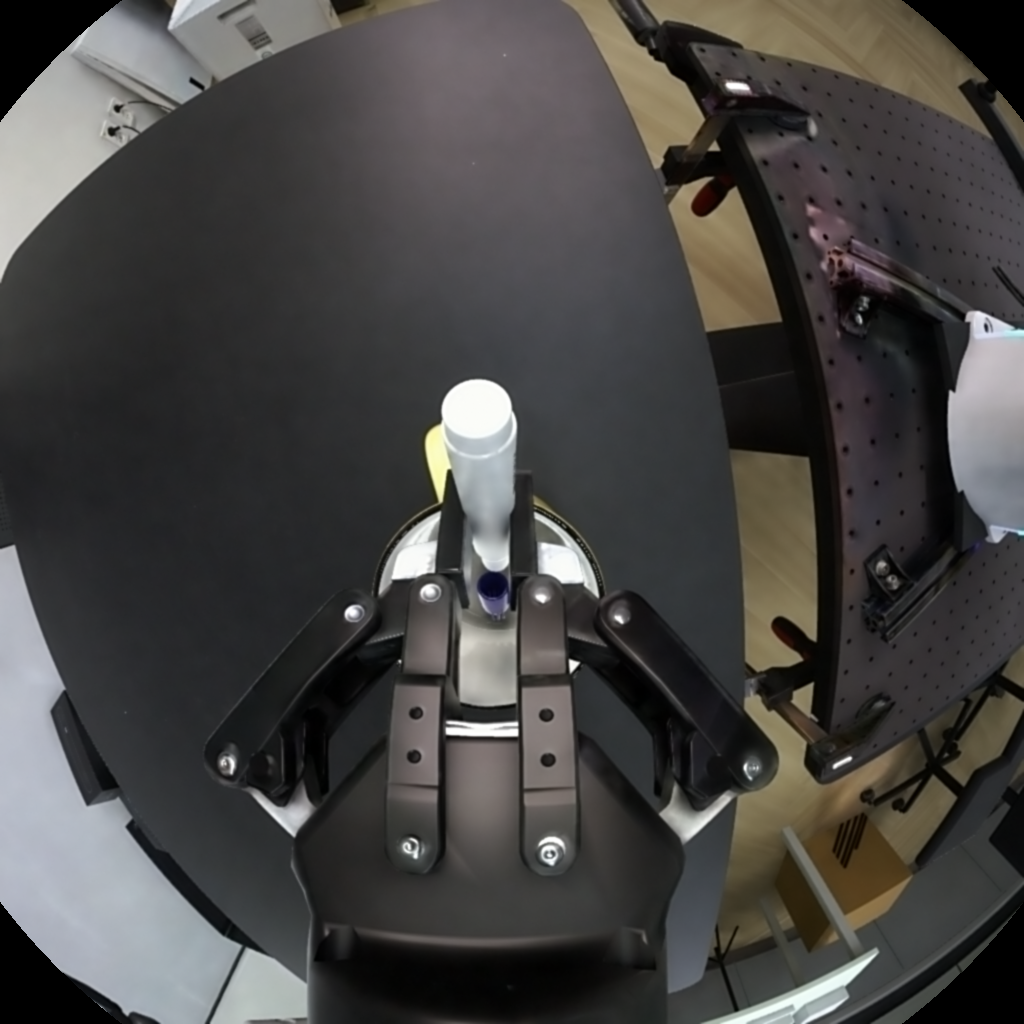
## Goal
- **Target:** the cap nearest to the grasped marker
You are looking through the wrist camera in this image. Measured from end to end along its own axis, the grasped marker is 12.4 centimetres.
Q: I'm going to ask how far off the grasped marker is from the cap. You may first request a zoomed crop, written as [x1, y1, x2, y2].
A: [440, 480, 560, 600]
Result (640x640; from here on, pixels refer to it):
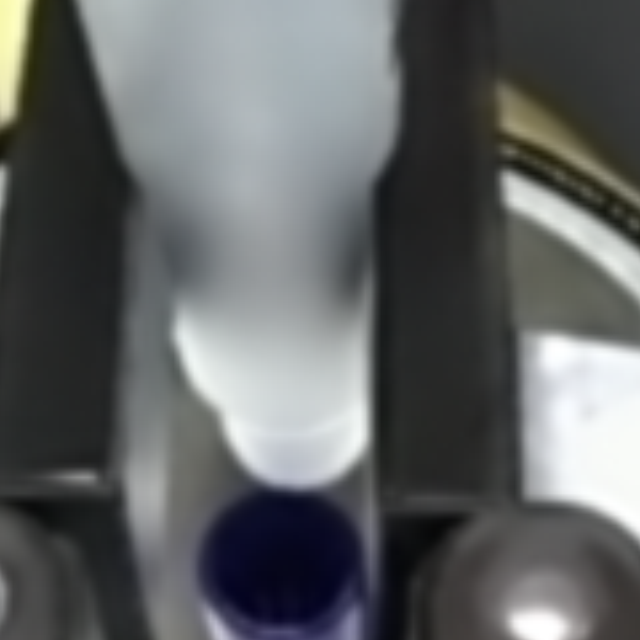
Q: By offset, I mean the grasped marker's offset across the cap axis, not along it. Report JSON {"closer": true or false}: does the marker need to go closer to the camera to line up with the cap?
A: {"closer": true}
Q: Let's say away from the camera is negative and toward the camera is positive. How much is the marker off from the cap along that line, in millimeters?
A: -1.7 mm
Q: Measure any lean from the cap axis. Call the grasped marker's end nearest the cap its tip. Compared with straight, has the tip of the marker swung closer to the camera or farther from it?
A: farther
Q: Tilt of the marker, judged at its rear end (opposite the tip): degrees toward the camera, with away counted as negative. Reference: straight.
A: 11°
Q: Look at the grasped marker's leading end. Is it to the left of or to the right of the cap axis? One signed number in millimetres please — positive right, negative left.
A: 3.6
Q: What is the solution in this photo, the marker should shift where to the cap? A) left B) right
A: A
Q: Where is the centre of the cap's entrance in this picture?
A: [281, 563]
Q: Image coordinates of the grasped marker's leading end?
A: [297, 418]
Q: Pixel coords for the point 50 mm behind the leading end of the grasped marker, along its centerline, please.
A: [274, 244]
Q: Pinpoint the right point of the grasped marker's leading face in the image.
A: [368, 406]
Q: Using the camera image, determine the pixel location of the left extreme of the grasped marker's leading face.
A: [226, 430]
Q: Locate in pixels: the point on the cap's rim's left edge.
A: [210, 575]
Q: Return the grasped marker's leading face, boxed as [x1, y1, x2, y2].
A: [226, 348, 369, 488]
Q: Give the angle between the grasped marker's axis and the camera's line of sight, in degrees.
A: 13°
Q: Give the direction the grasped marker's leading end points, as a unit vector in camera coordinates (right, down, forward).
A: [-0.01, 0.32, 0.95]
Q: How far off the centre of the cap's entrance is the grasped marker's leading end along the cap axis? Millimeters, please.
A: 28.5 mm
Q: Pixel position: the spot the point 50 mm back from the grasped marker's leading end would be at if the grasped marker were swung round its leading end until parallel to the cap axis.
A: [251, 102]
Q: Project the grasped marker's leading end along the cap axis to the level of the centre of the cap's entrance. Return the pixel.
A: [315, 540]
